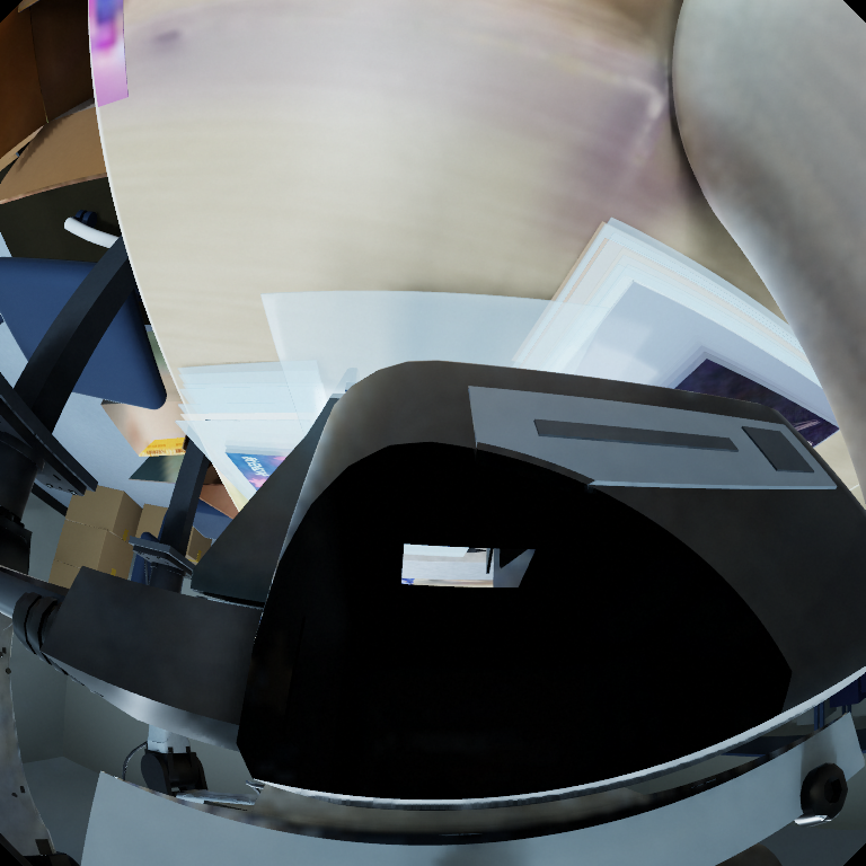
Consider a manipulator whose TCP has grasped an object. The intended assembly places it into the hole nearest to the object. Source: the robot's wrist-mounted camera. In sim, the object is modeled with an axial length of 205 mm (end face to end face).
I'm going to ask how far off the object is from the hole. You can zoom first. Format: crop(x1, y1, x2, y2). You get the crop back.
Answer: crop(150, 190, 670, 710)
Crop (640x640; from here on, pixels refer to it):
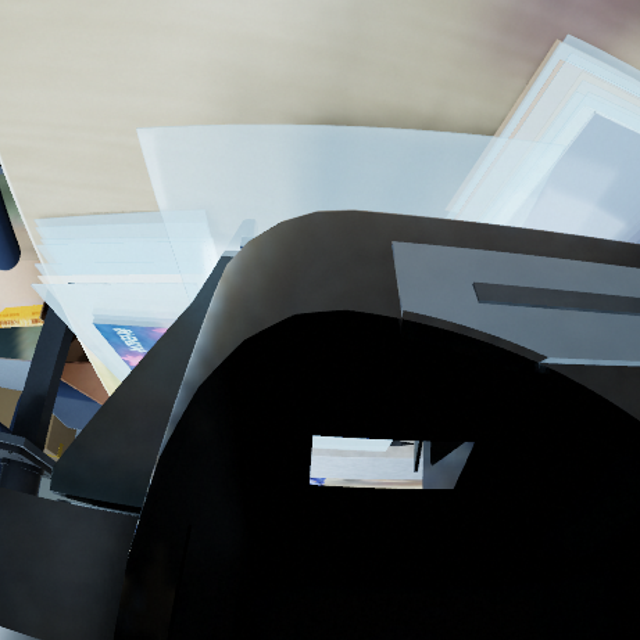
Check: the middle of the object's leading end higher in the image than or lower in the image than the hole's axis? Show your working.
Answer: Leading end at (314, 447), hole at (350, 442)
Gap along the axis ≈ 29.2 mm
Pushed straight in, it lands at (316, 460)
Its miss has a component of 18.5 px toward the bottom of the picture
Scale that way ≈ 1.65 px/mm
Offset = 18.5 / 1.65 = 11.2 mm
So: Lower
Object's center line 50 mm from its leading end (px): (318, 417)
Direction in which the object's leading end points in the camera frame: [-0.09, 0.53, 0.84]
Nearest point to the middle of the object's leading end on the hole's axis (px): (352, 428)
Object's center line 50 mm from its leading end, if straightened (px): (310, 418)
